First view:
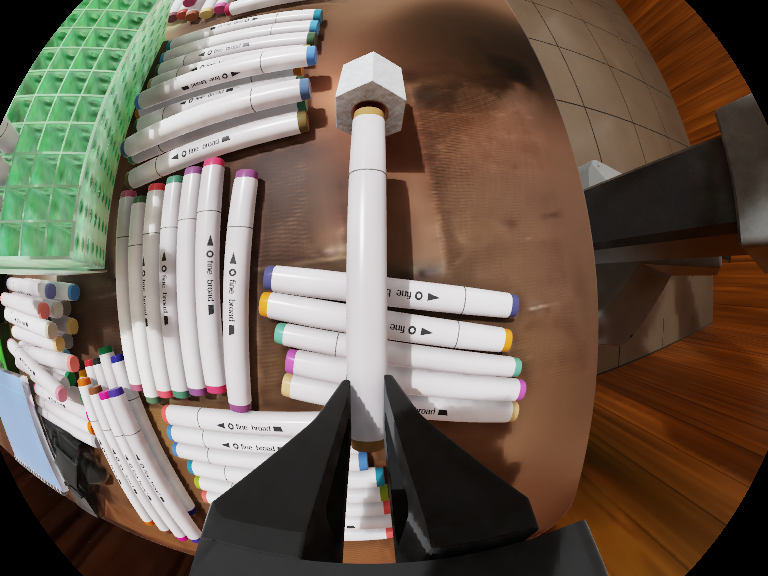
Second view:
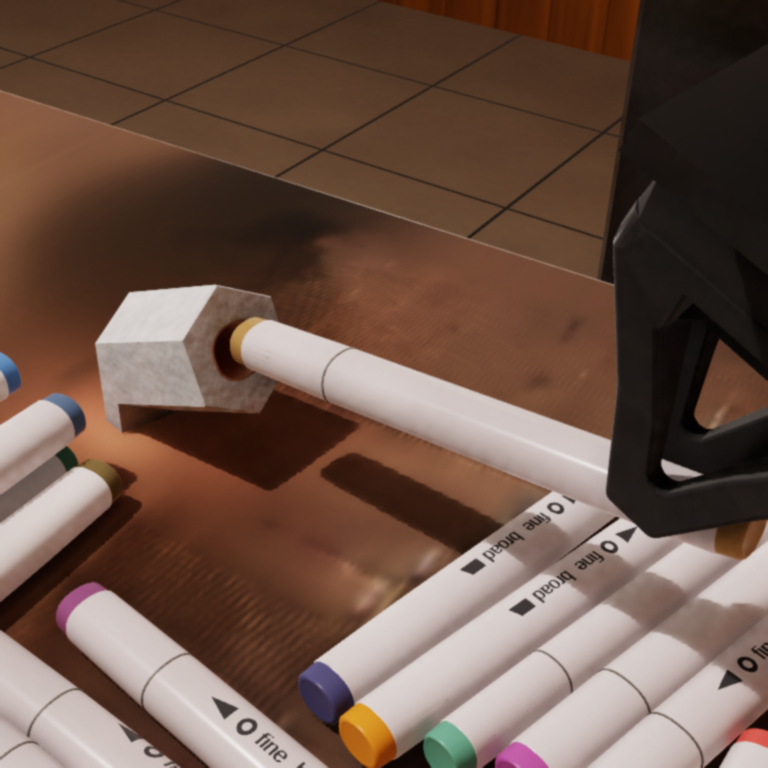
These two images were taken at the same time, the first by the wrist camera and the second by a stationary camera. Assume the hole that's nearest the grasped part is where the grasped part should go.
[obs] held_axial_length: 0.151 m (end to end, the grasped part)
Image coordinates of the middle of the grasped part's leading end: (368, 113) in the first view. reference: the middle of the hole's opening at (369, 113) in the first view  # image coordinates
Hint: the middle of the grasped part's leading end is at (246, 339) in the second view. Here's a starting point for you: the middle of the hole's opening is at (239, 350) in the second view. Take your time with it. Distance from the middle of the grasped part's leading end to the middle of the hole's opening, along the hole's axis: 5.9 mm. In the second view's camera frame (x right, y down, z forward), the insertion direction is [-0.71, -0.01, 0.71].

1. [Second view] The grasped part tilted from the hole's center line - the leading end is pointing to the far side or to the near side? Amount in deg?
near side, 8°
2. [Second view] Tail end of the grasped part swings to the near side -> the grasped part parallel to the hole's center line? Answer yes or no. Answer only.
yes
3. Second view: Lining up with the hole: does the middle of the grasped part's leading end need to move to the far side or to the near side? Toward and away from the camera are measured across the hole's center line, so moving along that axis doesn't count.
far side
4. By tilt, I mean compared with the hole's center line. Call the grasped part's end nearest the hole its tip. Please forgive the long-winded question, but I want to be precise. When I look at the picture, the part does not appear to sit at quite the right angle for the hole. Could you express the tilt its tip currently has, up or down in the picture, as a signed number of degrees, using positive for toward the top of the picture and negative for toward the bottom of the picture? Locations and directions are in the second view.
+17°
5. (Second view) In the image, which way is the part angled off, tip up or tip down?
Tip up
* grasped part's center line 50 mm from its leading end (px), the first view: (367, 205)
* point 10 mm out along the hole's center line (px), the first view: (369, 124)
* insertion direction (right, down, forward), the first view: [-0.02, -0.91, 0.41]
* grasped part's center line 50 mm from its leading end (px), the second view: (383, 390)
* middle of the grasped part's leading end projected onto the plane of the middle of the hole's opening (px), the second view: (233, 339)
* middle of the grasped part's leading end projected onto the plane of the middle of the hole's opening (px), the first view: (369, 108)
